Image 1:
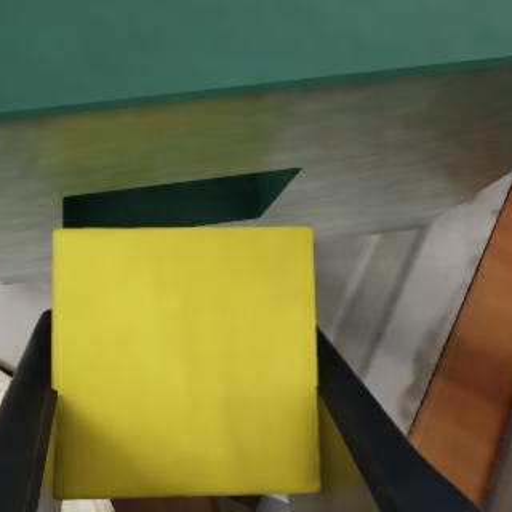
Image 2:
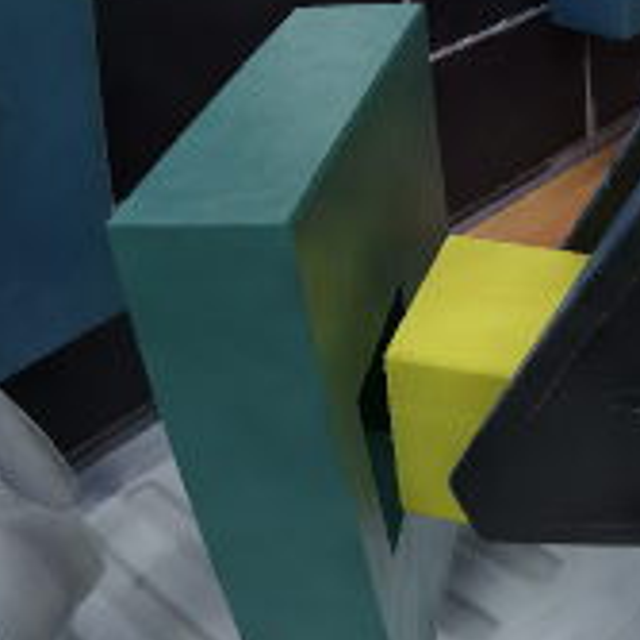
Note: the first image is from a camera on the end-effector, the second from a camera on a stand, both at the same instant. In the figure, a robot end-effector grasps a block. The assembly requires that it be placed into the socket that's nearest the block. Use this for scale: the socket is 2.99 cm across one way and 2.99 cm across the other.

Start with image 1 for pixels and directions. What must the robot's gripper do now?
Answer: Swing the block's back end 8 degrees right and 4 degrees to the near side, pivoting on its leading end. Turn it 3 degrees clockwise, as seen from its back end. Shift the block 1.02 cm to the far side. Then slide it straight in.
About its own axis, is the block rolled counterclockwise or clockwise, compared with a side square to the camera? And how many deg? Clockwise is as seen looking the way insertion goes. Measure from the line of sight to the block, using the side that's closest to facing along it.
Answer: Clockwise, 4 degrees
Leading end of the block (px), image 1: [176, 239]
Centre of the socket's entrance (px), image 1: [172, 208]
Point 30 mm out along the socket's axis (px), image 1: [207, 432]
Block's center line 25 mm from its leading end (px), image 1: [179, 444]
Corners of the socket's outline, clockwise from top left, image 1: [62, 196], [303, 166], [259, 218], [62, 244]
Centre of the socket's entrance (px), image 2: [395, 418]
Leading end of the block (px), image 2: [423, 371]
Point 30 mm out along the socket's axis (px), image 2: [591, 420]
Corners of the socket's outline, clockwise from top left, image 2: [401, 281], [426, 432], [393, 558], [356, 400]
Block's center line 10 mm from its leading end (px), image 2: [489, 382]
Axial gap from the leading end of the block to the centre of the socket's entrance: 0.61 cm
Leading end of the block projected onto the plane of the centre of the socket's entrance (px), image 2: [383, 370]
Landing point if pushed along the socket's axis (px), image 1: [168, 192]
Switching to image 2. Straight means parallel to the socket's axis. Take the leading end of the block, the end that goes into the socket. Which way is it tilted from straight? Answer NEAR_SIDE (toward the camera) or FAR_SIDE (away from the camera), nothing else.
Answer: FAR_SIDE
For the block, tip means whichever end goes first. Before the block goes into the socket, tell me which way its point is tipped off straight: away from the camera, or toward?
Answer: Away
